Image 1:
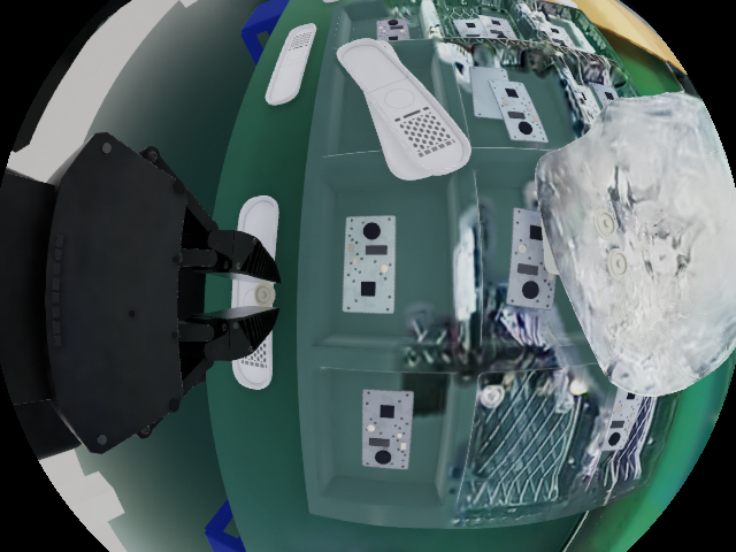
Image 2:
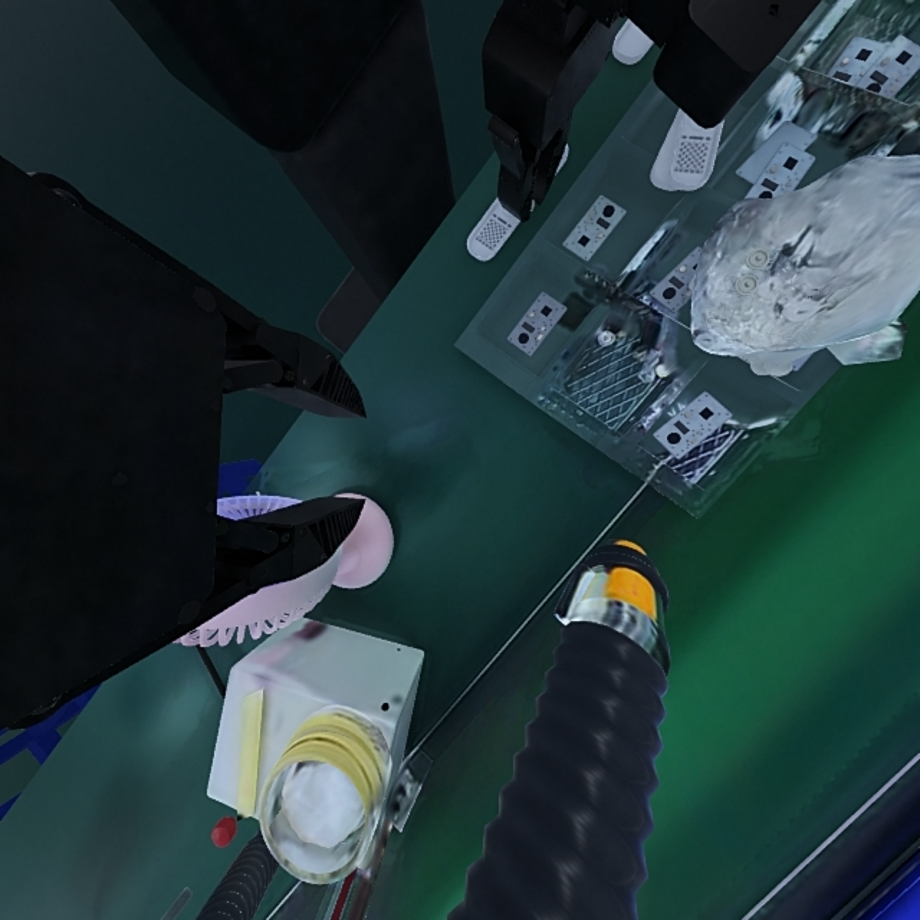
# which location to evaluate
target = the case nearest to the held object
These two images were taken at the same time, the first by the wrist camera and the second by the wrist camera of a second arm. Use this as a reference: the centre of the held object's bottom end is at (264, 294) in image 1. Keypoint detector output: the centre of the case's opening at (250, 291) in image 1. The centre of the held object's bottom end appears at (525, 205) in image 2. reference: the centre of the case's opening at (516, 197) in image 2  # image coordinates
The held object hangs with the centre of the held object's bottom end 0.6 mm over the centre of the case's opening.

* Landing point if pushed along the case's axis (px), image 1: (265, 294)

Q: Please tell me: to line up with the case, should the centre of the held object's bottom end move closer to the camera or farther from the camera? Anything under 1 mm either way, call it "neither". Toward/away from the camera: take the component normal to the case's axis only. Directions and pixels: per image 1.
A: Farther
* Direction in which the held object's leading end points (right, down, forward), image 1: [0.18, 0.07, 0.98]
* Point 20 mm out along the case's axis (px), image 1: (233, 290)

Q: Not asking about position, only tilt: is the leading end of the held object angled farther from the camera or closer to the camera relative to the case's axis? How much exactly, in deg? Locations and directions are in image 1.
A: 0 deg
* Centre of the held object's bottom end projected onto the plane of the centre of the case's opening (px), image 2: (525, 206)
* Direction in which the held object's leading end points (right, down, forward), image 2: [0.14, -0.02, 0.99]
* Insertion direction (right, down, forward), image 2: [0.13, 0.00, 0.99]

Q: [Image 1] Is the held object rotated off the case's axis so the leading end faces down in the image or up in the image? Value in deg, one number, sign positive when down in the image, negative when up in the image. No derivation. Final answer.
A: -2
